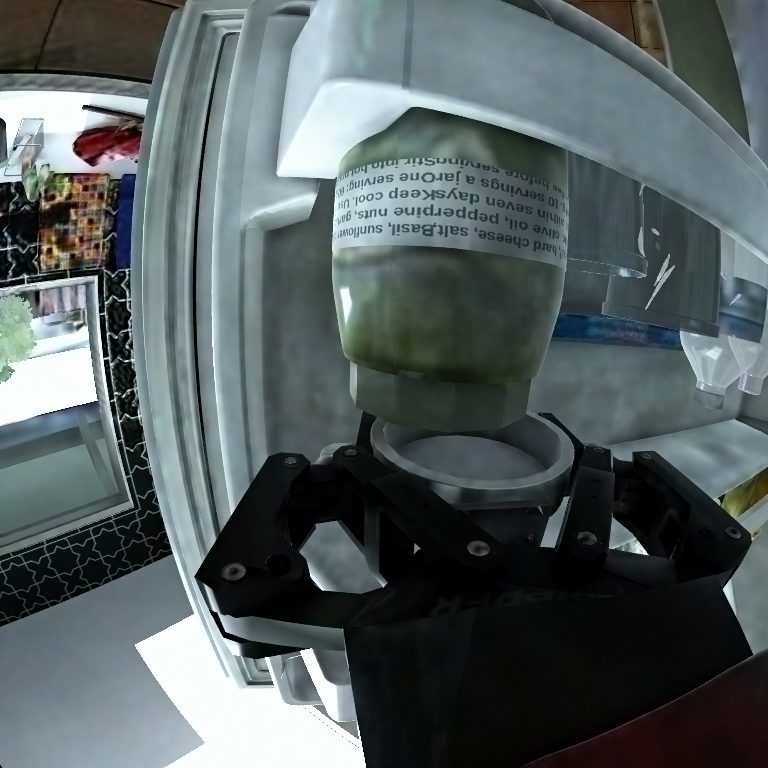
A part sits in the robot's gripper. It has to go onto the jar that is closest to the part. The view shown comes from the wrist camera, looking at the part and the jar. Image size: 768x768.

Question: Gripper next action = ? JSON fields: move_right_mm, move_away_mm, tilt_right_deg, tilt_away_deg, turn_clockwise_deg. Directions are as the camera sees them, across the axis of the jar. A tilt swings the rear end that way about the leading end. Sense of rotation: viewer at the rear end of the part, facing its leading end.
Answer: {"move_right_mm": -14.9, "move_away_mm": 11.0, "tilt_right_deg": -1, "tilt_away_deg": -1, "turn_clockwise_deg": 0}

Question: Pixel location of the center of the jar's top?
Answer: [438, 397]

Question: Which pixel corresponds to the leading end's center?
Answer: [474, 432]

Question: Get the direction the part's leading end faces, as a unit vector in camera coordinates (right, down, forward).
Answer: [0.03, -0.95, -0.30]

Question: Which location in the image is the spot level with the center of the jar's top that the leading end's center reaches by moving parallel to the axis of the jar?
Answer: [477, 411]

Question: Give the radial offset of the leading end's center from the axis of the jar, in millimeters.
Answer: 19
